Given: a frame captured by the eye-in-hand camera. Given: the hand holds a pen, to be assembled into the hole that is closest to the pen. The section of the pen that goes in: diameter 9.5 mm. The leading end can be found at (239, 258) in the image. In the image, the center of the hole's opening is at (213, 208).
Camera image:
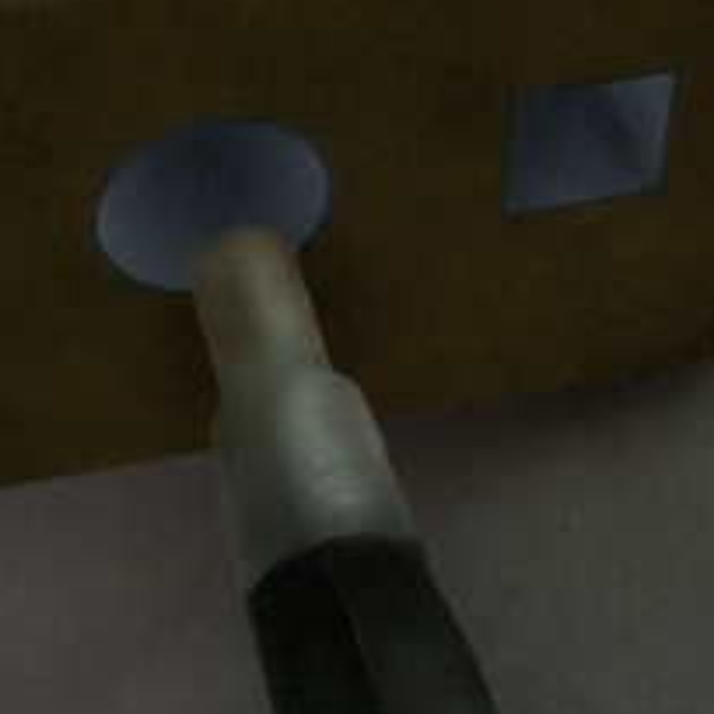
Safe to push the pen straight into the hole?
Not yet. Swing the pen's tail end 4 degrees toward the viewer, pivoting on its leading end. Then slide it straight in.
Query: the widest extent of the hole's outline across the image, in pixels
234 px
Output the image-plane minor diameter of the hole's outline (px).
160 px
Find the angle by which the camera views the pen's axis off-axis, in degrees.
52 degrees
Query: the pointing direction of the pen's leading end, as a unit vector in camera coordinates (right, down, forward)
[-0.23, -0.73, 0.64]
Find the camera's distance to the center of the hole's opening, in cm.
14.0 cm
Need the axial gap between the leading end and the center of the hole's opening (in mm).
4.4 mm
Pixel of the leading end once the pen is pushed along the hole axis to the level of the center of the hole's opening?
(223, 204)
